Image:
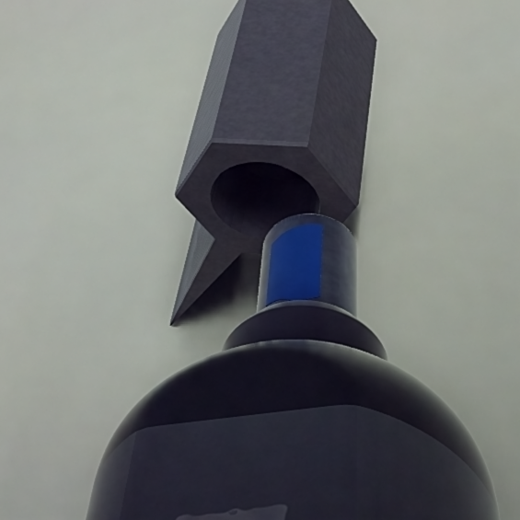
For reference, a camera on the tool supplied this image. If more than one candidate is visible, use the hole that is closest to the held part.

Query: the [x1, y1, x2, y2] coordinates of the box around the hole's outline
[210, 162, 320, 239]

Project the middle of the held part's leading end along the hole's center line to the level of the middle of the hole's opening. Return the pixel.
[325, 142]

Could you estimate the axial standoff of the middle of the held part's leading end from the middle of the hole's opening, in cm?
1.67 cm

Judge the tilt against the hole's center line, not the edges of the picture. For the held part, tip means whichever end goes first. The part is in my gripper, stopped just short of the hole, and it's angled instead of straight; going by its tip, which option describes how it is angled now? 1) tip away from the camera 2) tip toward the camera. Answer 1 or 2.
1

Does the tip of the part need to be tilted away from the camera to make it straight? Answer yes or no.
no

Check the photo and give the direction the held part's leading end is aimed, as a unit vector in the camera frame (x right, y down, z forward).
[0.06, -0.62, 0.78]

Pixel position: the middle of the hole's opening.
[264, 202]

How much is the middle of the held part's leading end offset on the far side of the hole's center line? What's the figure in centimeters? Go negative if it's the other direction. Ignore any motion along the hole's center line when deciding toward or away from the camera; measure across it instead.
-1.22

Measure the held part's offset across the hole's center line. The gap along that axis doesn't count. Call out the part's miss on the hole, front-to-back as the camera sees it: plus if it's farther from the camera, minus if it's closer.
-12.2 mm

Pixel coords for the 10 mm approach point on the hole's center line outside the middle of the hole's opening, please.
[253, 261]

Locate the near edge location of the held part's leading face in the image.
[316, 212]

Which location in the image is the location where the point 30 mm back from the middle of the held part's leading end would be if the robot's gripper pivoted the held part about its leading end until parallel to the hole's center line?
[273, 496]

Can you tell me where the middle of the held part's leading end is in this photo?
[310, 247]

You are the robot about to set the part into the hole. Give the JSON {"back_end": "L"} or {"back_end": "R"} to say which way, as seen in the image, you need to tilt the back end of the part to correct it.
{"back_end": "L"}

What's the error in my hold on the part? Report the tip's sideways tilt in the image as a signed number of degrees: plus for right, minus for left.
-3°

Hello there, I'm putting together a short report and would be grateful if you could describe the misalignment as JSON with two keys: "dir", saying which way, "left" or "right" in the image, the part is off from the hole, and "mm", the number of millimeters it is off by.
{"dir": "right", "mm": 6.2}

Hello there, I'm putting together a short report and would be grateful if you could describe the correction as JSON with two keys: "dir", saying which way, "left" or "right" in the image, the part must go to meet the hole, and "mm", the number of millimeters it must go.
{"dir": "left", "mm": 6.2}
